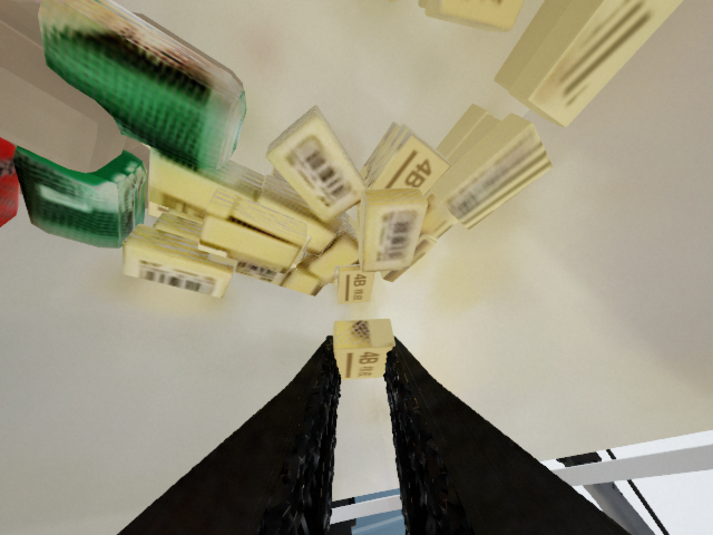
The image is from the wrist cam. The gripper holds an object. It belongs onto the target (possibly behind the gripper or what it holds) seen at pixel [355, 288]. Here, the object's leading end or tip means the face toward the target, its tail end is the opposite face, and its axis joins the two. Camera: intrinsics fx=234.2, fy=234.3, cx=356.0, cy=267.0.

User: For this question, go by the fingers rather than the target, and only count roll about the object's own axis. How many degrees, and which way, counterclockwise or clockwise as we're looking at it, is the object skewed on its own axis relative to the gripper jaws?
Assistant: 5 degrees clockwise
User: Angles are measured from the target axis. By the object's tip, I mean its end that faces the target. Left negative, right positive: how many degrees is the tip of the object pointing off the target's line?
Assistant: 3°
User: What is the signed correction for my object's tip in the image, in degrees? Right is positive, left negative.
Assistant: -3°
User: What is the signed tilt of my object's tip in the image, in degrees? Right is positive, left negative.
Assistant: 3°
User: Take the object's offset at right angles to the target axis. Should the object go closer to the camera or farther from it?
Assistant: Farther
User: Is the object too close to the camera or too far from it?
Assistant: Too close
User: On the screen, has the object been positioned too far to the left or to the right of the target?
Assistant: It has been positioned too far to the left.
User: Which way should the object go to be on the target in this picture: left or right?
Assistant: right
